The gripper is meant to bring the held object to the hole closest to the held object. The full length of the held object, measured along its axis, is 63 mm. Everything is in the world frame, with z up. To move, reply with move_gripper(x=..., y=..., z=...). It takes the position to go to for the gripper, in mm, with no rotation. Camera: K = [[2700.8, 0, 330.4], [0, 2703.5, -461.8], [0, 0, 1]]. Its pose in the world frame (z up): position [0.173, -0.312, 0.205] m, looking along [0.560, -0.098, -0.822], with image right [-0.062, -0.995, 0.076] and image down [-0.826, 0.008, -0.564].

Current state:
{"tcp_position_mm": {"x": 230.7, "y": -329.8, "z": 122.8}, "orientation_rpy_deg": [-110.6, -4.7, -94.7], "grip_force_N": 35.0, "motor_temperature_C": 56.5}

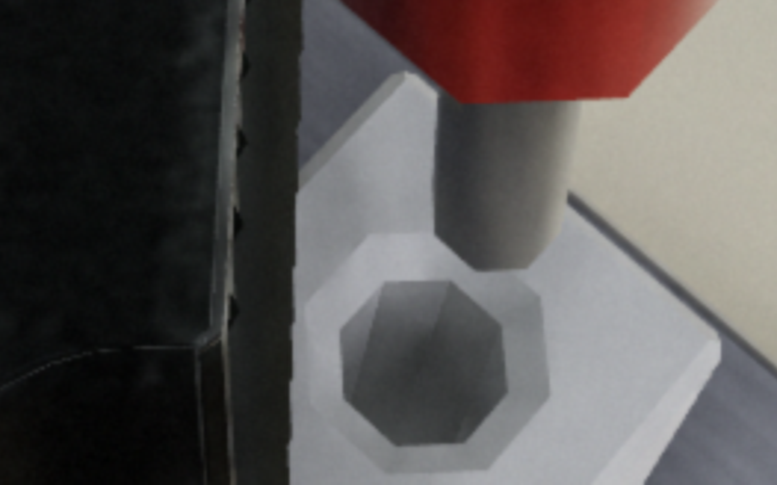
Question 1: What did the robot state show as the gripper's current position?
{"x": 230.7, "y": -329.8, "z": 122.8}
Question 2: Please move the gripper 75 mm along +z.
move_gripper(x=230.7, y=-329.8, z=197.8)
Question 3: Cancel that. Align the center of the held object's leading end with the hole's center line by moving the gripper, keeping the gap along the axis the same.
move_gripper(x=230.9, y=-328.3, z=122.8)
